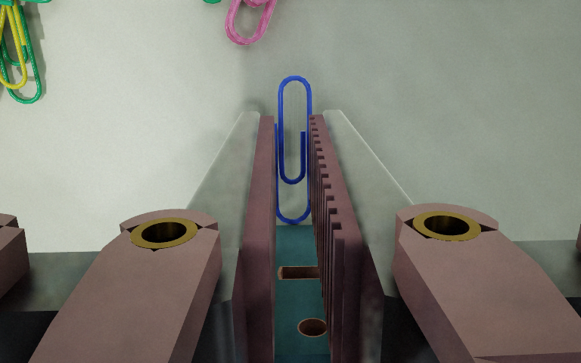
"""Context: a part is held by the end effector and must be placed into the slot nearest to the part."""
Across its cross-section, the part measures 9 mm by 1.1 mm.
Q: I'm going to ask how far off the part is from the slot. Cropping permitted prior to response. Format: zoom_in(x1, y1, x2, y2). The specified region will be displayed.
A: zoom_in(140, 30, 440, 330)
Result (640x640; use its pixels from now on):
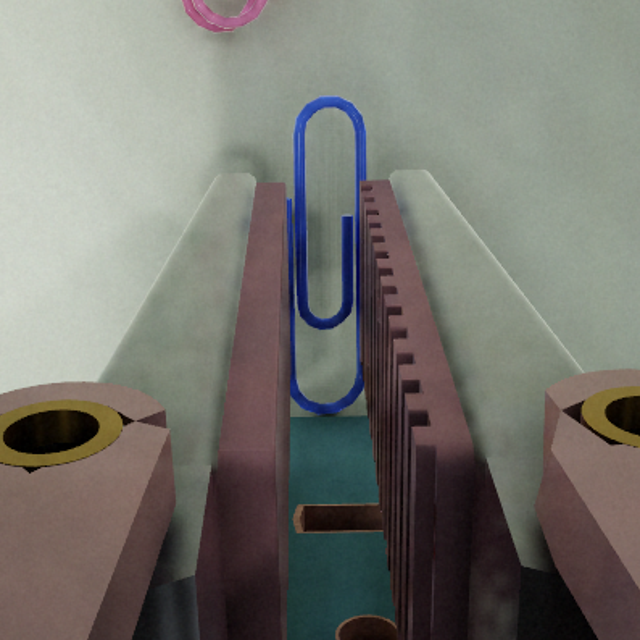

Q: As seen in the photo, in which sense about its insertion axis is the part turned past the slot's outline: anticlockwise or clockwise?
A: anticlockwise

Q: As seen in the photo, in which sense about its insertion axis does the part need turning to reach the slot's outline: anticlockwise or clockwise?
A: clockwise

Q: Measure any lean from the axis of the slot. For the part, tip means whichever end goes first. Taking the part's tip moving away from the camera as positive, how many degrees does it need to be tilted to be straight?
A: 3°

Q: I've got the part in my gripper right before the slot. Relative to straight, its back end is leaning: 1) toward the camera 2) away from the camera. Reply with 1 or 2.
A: 2

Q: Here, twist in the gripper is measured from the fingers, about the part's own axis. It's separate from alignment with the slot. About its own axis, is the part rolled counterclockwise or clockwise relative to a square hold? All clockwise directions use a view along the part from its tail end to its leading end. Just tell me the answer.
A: counterclockwise

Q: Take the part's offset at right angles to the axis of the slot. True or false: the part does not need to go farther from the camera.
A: True

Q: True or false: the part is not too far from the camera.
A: False
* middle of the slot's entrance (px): (360, 517)
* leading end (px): (327, 413)
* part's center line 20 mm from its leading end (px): (324, 231)
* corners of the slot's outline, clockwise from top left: (299, 506), (419, 504), (424, 529), (298, 531)
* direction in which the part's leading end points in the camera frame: [0.02, 0.96, 0.28]
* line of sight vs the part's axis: 69°
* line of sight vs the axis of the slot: 60°
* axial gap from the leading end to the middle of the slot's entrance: 11.3 mm
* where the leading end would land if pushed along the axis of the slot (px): (329, 506)
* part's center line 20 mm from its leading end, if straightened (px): (324, 233)
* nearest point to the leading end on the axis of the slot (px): (359, 423)
